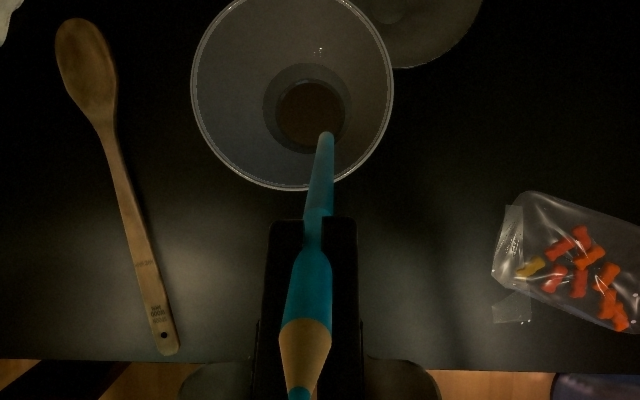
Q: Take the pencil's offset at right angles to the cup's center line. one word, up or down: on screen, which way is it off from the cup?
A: down
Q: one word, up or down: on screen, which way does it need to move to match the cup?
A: up
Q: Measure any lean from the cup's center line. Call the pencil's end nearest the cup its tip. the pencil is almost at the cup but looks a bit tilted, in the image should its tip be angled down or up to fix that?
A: its tip should be angled down.
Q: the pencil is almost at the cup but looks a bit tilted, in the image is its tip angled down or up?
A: its tip is angled up.
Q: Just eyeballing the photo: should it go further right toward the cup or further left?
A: It should go further left.
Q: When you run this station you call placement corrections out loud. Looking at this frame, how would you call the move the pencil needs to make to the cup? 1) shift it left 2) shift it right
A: 1
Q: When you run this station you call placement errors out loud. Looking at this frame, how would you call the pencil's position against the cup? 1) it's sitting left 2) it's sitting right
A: 2
